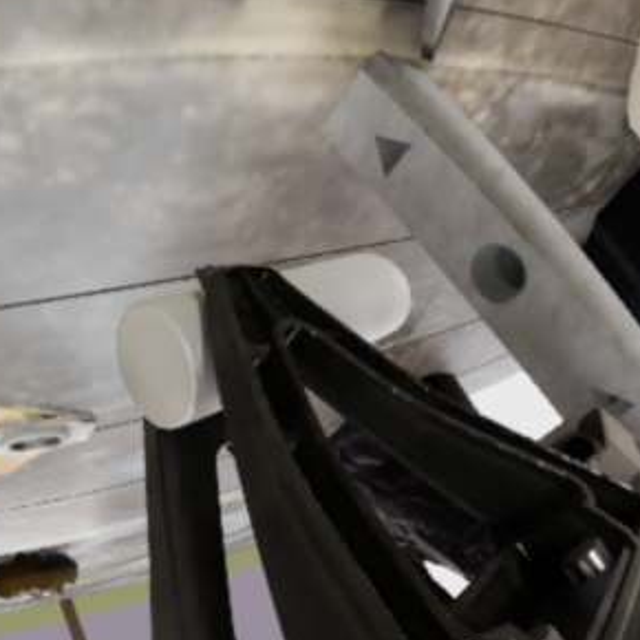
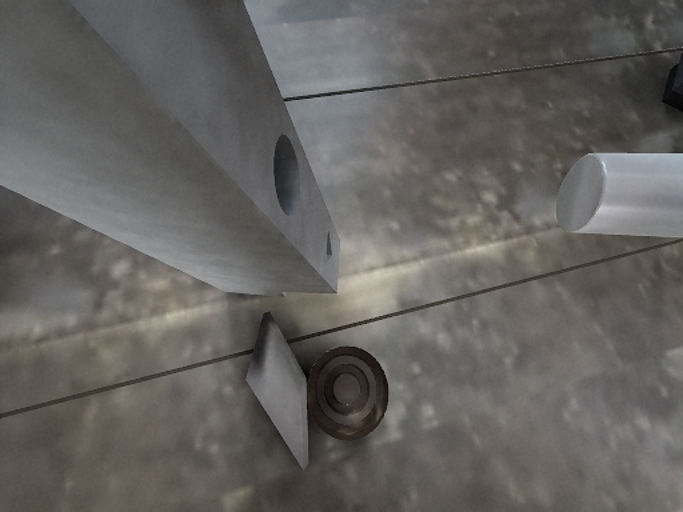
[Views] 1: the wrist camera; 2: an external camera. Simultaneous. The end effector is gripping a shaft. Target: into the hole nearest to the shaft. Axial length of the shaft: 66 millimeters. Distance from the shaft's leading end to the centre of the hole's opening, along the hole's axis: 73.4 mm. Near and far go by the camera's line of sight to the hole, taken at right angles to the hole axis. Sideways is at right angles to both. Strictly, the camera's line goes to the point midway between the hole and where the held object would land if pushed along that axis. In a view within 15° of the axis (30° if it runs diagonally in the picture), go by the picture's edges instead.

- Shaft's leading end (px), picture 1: [373, 293]
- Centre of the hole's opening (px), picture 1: [497, 273]
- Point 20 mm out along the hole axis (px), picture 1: [474, 283]
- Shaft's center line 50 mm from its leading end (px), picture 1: [230, 339]
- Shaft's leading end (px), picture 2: [576, 194]
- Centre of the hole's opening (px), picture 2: [288, 178]
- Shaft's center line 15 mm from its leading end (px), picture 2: [647, 198]
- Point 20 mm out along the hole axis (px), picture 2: [363, 176]
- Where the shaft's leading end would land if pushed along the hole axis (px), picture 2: [295, 199]
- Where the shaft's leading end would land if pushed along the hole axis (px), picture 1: [489, 254]
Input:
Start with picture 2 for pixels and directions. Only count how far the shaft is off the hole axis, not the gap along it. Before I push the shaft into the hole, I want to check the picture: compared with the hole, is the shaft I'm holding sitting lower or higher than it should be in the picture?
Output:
lower
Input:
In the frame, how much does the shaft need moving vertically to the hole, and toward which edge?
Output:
5.6 mm, toward the top edge
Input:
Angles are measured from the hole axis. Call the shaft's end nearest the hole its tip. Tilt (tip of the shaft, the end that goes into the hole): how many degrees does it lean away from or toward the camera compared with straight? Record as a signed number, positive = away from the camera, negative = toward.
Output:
5°
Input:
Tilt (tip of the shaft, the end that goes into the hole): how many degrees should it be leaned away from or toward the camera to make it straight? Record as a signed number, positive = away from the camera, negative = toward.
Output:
-5°
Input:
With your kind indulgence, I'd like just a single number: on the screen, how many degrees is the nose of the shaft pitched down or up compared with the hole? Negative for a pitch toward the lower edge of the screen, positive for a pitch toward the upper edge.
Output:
+4°
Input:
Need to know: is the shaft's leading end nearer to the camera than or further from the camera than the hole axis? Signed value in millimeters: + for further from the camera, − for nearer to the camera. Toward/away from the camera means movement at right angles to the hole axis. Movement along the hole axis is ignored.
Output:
4.6
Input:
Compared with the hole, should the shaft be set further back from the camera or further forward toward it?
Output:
Further forward
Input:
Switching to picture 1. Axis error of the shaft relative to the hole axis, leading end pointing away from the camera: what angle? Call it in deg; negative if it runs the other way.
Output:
6
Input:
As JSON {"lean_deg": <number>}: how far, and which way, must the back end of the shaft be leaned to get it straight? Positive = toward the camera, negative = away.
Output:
{"lean_deg": -6}
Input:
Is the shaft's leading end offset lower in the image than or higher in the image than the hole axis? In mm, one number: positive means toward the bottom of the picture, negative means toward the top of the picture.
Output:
-7.2
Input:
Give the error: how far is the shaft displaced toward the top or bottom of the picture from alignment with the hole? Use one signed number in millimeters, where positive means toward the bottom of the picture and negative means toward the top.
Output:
-7.2 mm
